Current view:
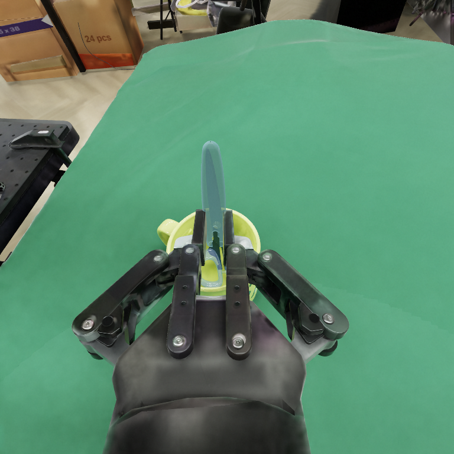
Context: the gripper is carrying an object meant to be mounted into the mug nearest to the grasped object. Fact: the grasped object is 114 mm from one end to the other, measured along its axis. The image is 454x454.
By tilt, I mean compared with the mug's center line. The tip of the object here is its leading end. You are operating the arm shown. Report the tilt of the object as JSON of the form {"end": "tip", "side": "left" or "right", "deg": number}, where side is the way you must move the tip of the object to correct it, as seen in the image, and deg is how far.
{"end": "tip", "side": "right", "deg": 6}
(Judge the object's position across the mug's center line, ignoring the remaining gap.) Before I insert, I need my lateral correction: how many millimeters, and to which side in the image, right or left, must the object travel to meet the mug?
3.2 mm, left
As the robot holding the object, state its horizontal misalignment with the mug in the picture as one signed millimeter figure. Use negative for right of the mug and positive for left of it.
-3.2 mm
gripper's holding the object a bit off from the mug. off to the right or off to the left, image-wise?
to the right
